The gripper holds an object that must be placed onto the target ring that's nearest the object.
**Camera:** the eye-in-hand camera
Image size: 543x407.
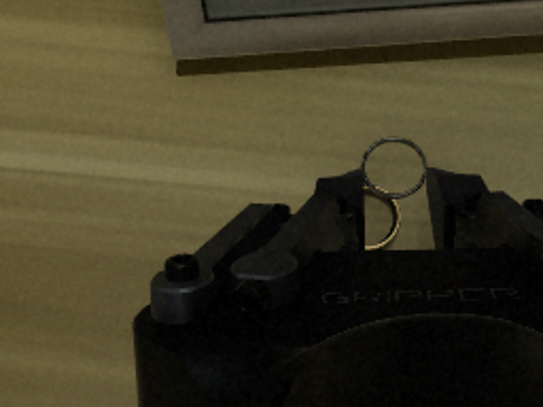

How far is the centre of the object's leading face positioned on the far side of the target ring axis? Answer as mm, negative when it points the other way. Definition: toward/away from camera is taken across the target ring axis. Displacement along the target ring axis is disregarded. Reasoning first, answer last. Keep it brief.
Bottom at [394, 168], target ring at [367, 215]
Gap along the axis ≈ 7.3 mm
Pushed straight on, it lands at [393, 177]
Its miss has a component of 38.4 px away from the camera
Scale that way ≈ 2.94 px/mm
Offset = 38.4 / 2.94 = 13.1 mm
=> 13.1
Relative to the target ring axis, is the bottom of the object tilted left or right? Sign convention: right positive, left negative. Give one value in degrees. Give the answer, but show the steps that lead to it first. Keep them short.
Bottom at [394, 168]
10 mm back along its center line: [394, 155]
If it were straight, that would be at [394, 156]
The difference has a component of 0.3 px right
At about 3.24 px/mm, that's 0.3 / 3.24 = 0.1 mm
Its top leans asin(0.1 / 10) = 1° that way, so its bottom points left
=> -1
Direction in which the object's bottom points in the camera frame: [-0.01, 0.54, 0.84]
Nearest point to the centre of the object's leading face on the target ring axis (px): [366, 208]
